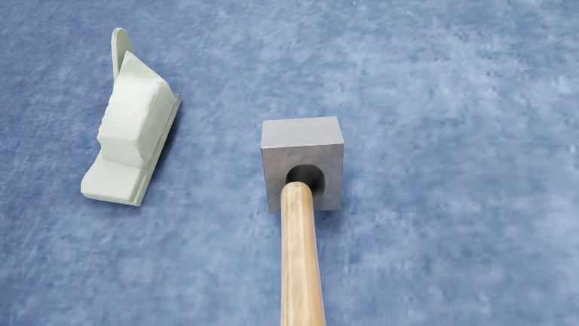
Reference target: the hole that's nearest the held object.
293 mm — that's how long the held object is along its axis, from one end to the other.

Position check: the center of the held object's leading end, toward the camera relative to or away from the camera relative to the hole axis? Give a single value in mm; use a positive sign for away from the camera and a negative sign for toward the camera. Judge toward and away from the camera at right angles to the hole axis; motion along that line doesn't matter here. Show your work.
Leading end at x=296, y=196, hole at x=305, y=184
Gap along the axis ≈ 2.9 mm
Pushed straight in, it lands at x=296, y=193
Its miss has a component of 8.4 px away from the camera
Scale that way ≈ 1.17 px/mm
Offset = 8.4 / 1.17 = 7.2 mm
So: 7.2

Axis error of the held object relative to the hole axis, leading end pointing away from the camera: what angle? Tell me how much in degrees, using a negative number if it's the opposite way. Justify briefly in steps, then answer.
If it were straight, the held object would be seen about 42° from end-on
It's seen about 41° from end-on
Its back end leans 42 - 41 = 1° toward the camera, so its leading end points away from the camera
So: 1

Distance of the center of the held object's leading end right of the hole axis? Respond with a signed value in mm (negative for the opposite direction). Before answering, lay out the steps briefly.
Leading end at x=296, y=196, hole at x=305, y=184
Gap along the axis ≈ 2.9 mm
Pushed straight in, it lands at x=296, y=193
Its miss has a component of 9.8 px left
Scale that way ≈ 1.53 px/mm
Offset = 9.8 / 1.53 = 6.4 mm
So: -6.4
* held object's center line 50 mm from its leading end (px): x=299, y=258
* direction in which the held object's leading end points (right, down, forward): [-0.02, -0.57, 0.82]
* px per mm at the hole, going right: 1.5
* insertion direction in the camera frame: [-0.02, -0.58, 0.81]
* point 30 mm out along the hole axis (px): x=308, y=217
